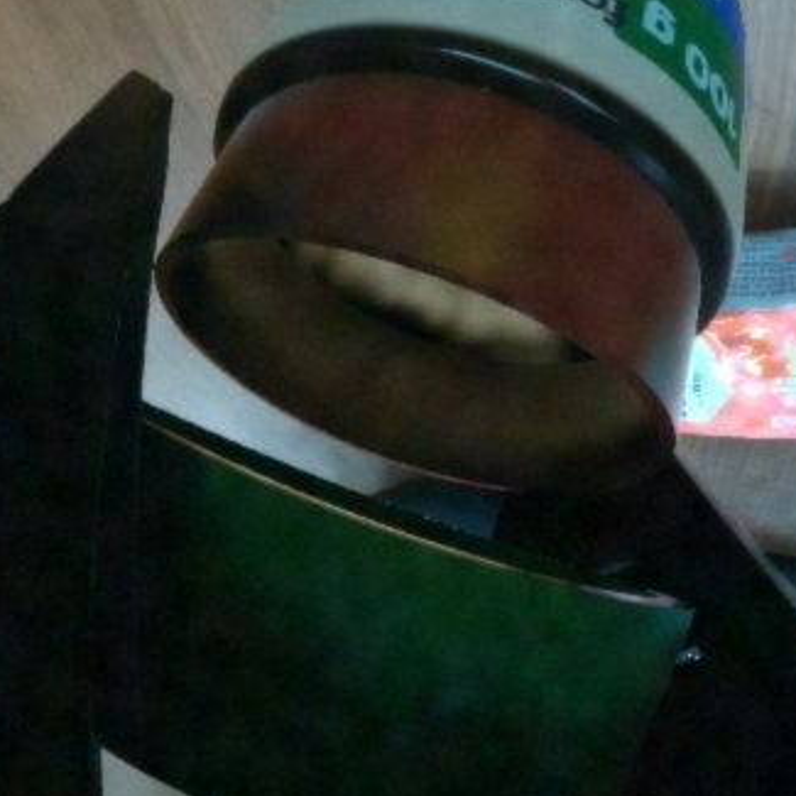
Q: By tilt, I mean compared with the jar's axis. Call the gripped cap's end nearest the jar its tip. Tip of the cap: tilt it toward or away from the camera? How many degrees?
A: Away, 13°
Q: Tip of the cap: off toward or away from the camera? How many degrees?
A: Toward, 13°
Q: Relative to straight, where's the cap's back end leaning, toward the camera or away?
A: It's leaning away from the camera.
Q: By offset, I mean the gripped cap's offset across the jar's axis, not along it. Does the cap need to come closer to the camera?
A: No.
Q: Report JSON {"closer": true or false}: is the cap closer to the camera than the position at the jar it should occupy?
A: {"closer": true}
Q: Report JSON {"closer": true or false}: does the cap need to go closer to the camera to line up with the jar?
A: {"closer": false}
